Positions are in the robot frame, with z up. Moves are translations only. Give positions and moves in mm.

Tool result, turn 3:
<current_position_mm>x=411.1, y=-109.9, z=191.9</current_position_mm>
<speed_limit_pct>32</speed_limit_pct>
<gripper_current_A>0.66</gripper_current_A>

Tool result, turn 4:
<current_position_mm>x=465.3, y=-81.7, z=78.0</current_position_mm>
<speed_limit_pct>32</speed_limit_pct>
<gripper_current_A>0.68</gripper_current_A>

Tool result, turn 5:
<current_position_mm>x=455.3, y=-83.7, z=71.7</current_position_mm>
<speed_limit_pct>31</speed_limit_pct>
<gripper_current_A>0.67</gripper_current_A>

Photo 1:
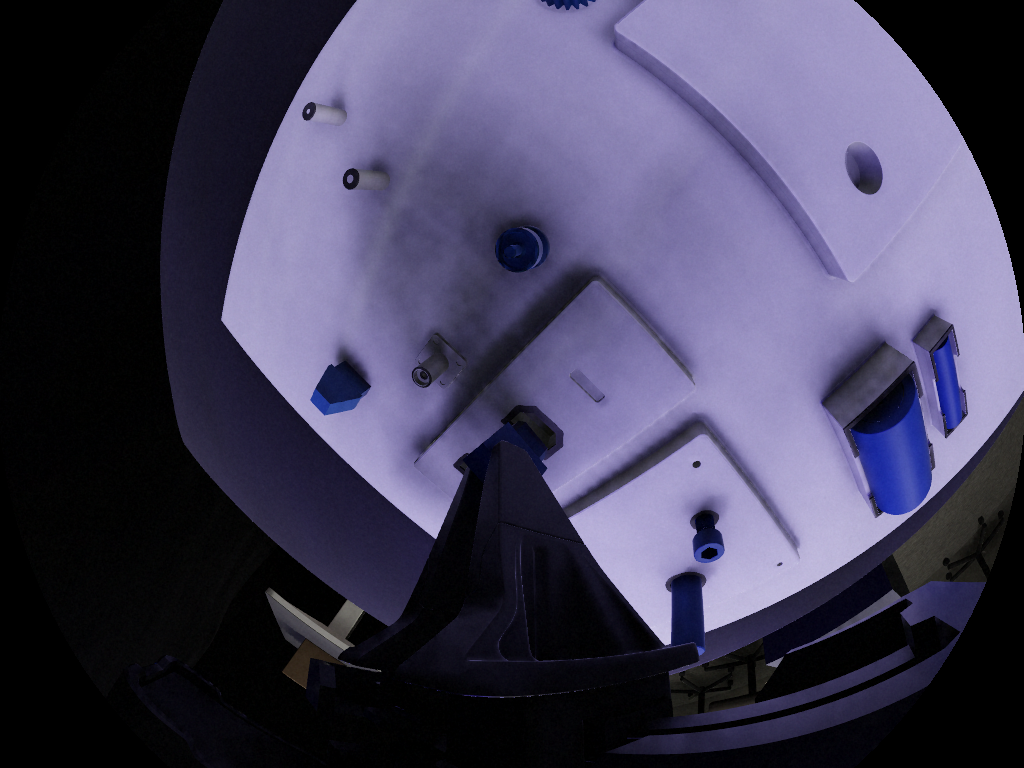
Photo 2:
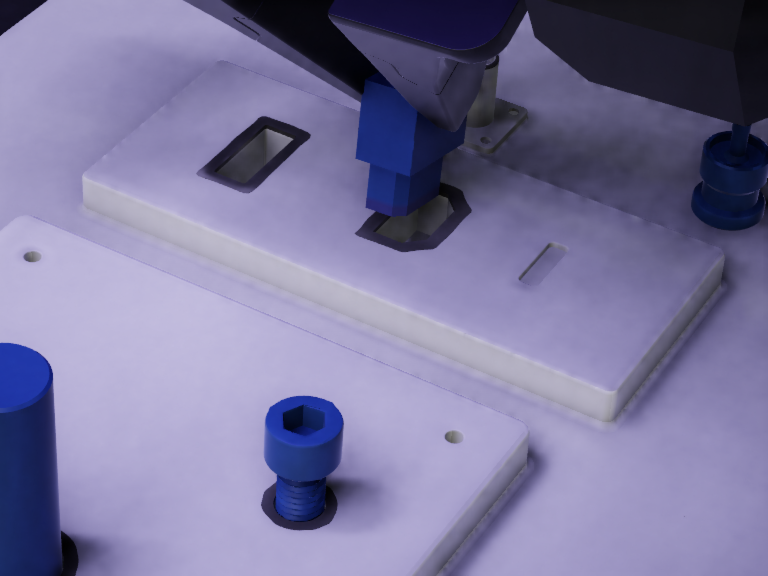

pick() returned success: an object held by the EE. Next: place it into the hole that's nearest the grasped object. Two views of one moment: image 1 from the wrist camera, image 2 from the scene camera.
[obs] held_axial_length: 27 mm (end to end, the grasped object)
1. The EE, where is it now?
x=455.3, y=-83.7, z=71.7
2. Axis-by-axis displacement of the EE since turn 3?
x=44.2, y=26.2, z=-120.2
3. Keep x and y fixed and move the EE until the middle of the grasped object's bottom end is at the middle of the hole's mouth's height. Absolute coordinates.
x=455.3, y=-83.7, z=68.8
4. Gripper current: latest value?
0.67 A
